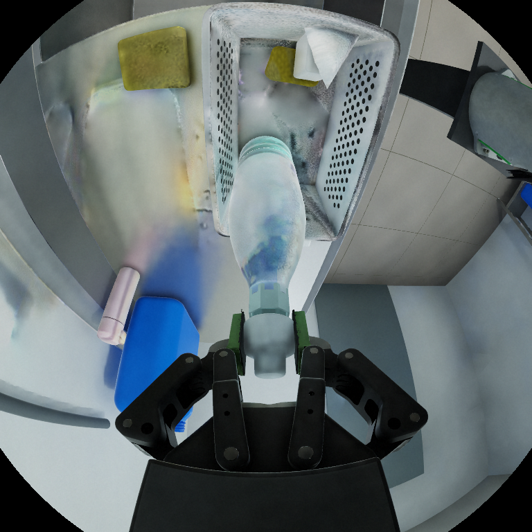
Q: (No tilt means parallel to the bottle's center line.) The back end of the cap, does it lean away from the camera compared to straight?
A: No
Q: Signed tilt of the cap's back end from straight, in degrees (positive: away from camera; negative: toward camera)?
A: -3.6°
